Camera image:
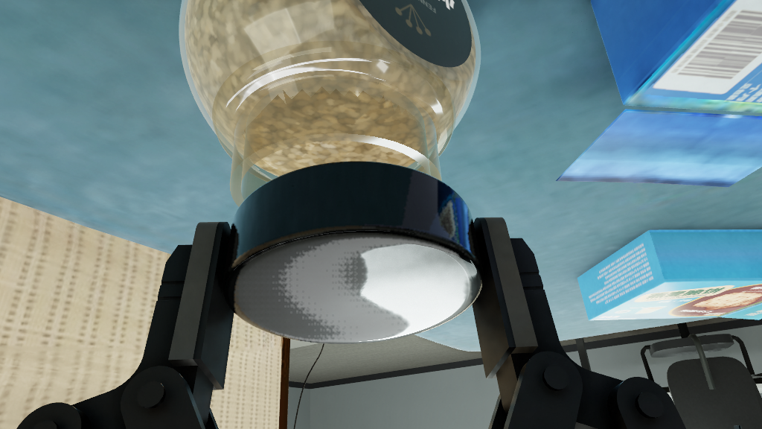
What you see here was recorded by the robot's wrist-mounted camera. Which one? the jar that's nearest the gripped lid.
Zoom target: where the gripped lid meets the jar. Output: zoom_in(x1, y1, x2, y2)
zoom_in(120, 39, 510, 429)
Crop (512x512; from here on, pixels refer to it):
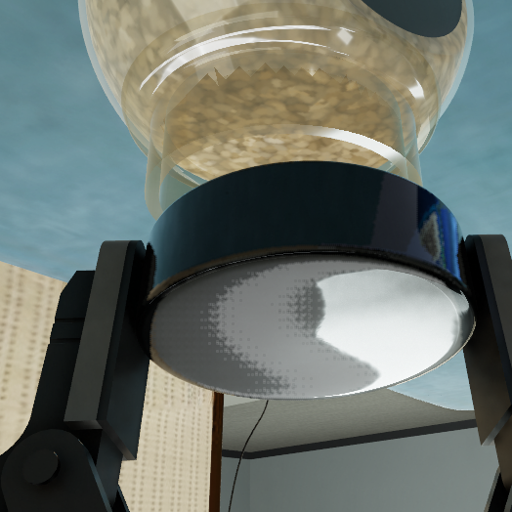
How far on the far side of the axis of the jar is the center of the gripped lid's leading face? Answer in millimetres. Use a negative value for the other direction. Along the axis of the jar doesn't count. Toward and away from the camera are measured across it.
0
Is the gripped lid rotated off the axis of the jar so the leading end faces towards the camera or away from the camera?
away
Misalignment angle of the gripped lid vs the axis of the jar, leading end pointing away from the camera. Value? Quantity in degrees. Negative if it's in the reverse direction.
9
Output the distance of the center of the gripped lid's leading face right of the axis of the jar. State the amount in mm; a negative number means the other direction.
4
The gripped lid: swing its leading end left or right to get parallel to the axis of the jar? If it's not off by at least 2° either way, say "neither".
neither
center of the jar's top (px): [286, 205]
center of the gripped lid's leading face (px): [307, 262]
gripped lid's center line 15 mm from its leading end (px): [309, 325]
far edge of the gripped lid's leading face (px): [307, 331]
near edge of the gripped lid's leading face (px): [307, 158]
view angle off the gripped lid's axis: 57°
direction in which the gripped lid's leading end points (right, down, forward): [-0.06, -0.81, 0.58]
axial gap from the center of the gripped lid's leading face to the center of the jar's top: 14 mm
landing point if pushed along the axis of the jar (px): [305, 204]
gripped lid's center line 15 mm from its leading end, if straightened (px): [310, 330]
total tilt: 9°
